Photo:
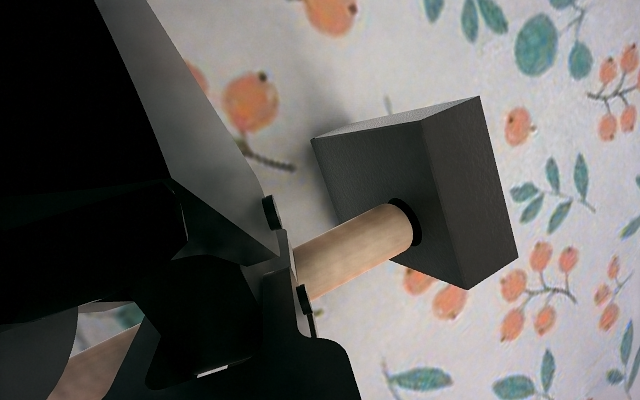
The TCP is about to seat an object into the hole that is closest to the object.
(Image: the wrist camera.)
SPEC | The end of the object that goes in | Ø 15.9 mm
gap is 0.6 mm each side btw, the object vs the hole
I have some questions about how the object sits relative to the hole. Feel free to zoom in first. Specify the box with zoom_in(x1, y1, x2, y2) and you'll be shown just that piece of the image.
zoom_in(260, 130, 460, 330)
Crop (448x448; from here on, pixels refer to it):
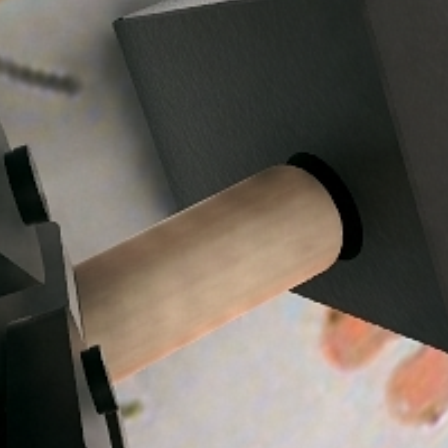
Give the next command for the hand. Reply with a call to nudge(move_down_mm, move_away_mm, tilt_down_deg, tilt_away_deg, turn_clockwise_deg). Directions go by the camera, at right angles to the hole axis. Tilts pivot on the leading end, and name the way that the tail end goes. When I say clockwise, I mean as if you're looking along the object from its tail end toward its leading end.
nudge(0.2, 3.2, 0, 3, 0)
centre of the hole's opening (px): [321, 206]
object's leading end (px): [318, 207]
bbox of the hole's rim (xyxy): [284, 151, 363, 260]
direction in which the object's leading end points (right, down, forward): [0.85, -0.37, 0.38]
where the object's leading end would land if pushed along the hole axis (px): [331, 200]
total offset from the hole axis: 3.2 mm
